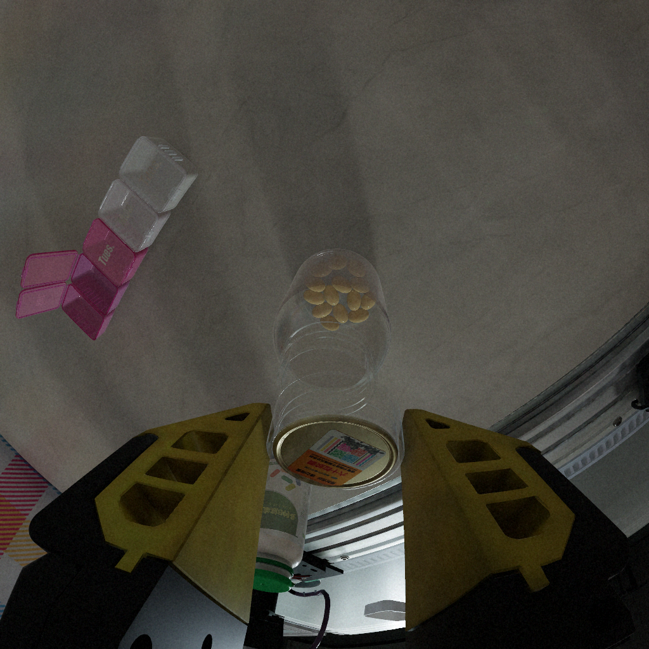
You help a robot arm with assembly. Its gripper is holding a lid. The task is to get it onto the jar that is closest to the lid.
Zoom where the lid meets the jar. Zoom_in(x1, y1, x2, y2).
zoom_in(220, 270, 440, 490)
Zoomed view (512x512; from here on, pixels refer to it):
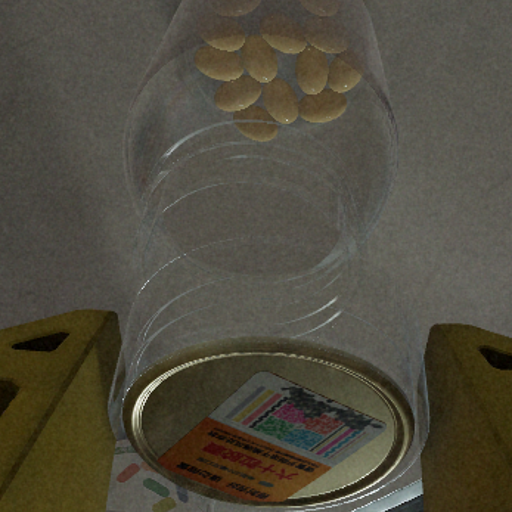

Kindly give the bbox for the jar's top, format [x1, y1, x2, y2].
[130, 172, 361, 355]

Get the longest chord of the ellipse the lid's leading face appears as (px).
293

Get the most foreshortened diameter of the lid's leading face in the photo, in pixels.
194

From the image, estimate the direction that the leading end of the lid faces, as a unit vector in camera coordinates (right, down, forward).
[0.08, -0.53, 0.84]

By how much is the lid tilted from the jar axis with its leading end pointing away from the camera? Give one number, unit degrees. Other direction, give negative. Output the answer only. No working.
-5

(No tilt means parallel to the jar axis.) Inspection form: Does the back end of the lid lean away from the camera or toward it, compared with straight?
The back end leans 5° away from the camera.

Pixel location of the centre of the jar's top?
(245, 272)

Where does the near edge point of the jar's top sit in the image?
(253, 171)

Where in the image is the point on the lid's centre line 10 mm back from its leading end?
(269, 405)

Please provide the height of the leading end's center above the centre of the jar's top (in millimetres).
12.1

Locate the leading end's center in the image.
(273, 346)

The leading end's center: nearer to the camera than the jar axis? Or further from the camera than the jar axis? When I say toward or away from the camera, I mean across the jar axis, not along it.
further

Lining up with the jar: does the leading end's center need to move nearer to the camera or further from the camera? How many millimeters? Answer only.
2.6 mm nearer

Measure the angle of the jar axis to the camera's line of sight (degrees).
38

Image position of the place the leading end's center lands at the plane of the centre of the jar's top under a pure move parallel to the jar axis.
(277, 289)
